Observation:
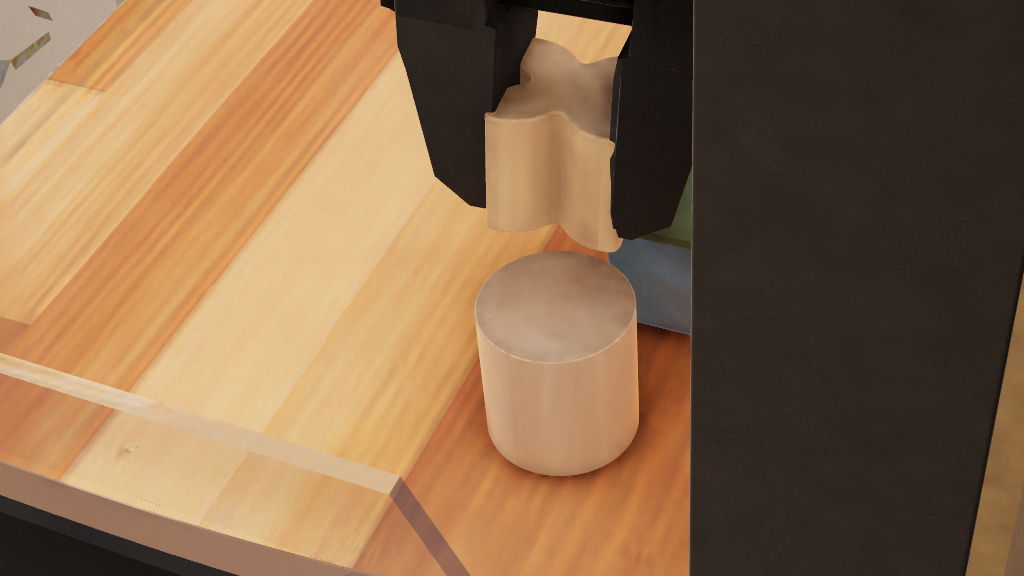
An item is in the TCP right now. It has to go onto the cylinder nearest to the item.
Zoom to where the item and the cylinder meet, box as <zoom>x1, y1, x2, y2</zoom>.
<zoom>410, 80, 800, 470</zoom>
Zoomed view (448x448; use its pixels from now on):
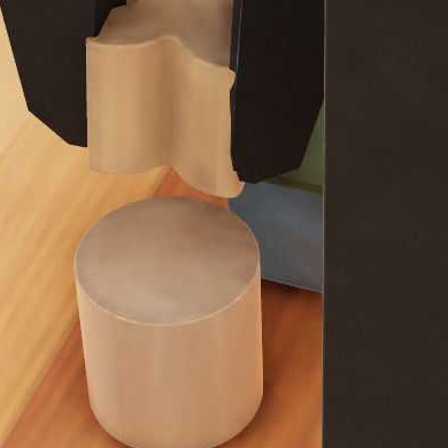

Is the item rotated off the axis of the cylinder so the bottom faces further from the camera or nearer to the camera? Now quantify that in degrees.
0°

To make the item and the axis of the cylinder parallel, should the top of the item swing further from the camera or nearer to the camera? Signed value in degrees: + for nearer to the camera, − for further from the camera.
0

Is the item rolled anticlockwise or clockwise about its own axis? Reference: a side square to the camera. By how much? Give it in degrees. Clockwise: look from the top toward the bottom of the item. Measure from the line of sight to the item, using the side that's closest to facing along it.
Clockwise, 15°

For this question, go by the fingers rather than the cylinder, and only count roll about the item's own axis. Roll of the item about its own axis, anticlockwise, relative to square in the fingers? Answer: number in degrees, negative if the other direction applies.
0

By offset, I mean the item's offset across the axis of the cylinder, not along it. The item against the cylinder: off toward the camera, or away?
away

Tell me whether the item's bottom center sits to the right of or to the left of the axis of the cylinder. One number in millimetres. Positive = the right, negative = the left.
3.7

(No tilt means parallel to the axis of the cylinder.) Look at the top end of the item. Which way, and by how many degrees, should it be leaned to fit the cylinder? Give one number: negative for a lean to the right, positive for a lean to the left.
+4°

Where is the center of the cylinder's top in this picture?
(166, 257)

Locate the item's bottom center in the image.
(182, 138)

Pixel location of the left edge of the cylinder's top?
(73, 263)

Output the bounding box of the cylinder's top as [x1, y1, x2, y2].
[74, 195, 259, 324]

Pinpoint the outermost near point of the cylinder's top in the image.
(170, 324)

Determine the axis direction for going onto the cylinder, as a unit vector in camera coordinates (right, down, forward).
[0.07, 0.73, 0.69]

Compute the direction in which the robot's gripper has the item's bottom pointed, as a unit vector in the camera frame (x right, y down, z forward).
[0.00, 0.73, 0.68]

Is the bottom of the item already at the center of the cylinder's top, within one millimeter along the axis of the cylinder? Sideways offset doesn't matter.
No

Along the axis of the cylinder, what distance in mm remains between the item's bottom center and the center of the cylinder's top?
10.2 mm

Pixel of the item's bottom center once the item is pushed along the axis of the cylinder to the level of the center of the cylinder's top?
(185, 186)
